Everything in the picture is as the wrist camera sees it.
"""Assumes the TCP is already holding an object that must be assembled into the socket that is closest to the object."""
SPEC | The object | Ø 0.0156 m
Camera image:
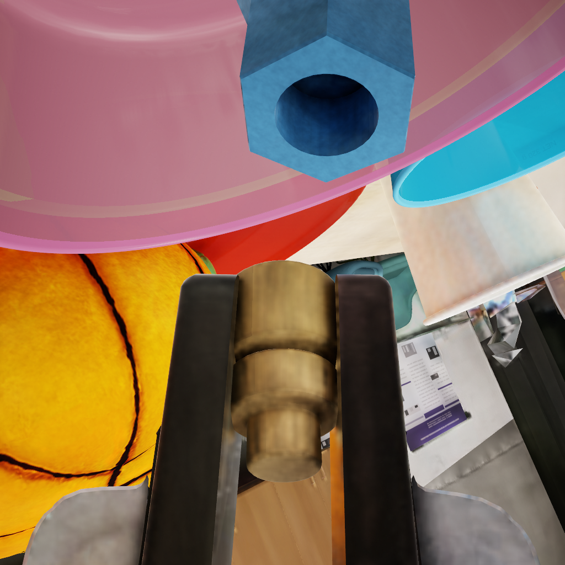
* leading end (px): (281, 295)
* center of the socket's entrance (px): (326, 117)
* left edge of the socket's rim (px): (273, 115)
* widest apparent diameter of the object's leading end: 114 px
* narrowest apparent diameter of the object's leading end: 71 px
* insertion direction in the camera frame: [0.06, -0.82, 0.57]
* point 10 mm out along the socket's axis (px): (324, 163)
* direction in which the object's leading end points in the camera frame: [-0.01, -0.78, 0.62]
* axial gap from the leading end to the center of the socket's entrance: 32.3 mm
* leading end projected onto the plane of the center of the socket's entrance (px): (294, 129)
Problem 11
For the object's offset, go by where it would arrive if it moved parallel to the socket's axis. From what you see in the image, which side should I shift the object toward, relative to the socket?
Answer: The right
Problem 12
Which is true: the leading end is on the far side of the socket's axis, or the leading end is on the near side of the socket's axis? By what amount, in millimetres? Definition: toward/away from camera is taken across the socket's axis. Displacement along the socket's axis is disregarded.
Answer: far side, 2.7 mm
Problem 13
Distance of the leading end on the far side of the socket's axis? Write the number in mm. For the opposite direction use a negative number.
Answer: 2.7
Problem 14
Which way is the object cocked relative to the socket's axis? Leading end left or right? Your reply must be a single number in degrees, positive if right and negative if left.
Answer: -4
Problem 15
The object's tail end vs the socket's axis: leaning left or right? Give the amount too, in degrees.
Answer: right, 4°
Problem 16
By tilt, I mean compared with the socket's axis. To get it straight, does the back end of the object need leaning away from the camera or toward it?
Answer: Away from the camera
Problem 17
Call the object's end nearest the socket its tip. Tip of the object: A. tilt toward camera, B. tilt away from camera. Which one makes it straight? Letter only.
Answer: A
